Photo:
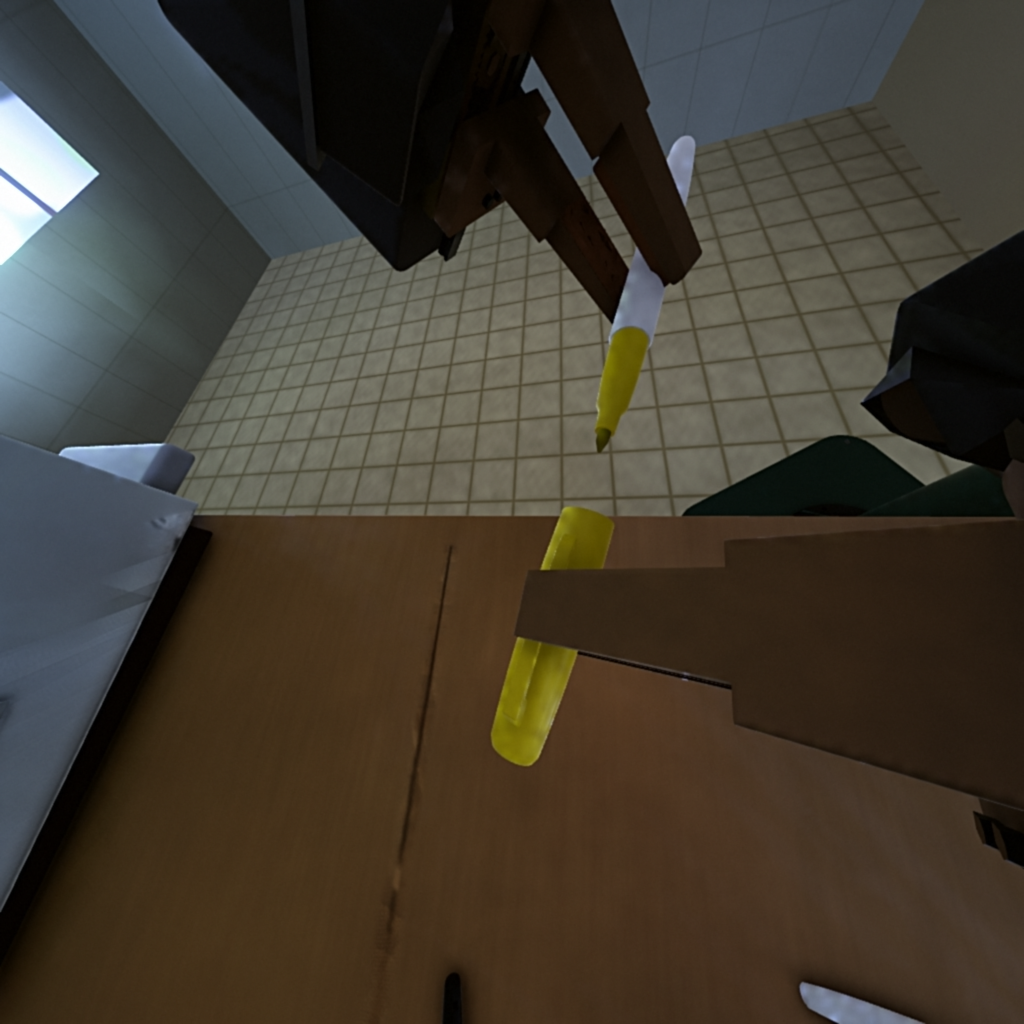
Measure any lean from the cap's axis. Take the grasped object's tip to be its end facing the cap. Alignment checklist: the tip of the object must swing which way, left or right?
left
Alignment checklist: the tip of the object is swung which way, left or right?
right
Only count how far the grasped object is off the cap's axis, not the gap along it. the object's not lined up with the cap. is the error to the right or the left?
to the left
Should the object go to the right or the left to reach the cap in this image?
The right
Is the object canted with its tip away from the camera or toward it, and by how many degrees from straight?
Tip away from the camera, 2°
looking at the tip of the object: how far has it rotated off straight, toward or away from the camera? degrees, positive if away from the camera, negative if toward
+2°
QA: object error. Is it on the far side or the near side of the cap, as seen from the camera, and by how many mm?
Near side, 2.1 mm
